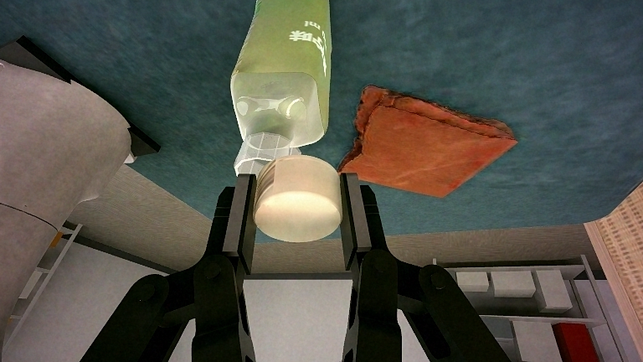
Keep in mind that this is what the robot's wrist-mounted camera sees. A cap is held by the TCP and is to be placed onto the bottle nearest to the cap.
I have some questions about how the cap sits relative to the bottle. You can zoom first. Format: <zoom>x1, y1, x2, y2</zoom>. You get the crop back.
<zoom>180, 30, 400, 250</zoom>
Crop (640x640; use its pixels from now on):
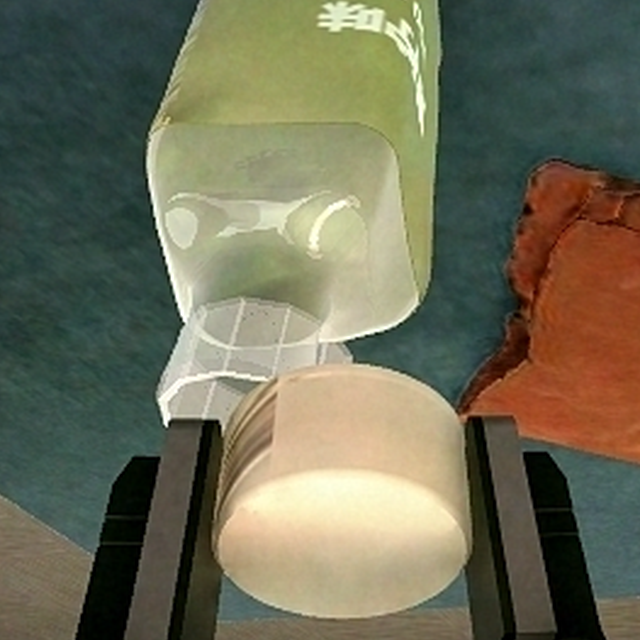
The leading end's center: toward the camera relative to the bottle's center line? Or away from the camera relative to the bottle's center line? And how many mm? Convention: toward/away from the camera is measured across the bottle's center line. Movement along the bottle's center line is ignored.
Toward, 15.2 mm
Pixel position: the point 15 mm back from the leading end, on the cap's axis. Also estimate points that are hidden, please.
(344, 528)
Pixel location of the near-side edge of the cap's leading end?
(367, 364)
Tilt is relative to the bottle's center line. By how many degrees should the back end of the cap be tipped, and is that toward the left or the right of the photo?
5°, toward the left.
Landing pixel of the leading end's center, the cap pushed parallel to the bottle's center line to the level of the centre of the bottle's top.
(354, 400)
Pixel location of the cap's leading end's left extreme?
(224, 435)
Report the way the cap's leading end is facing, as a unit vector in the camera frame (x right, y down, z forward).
[-0.04, -0.75, 0.66]
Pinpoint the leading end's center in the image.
(345, 451)
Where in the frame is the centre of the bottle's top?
(251, 427)
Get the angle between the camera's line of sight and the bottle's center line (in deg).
59°
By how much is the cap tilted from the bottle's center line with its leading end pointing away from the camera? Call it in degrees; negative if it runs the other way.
11
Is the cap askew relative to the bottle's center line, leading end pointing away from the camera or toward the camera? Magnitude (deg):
Away, 11°
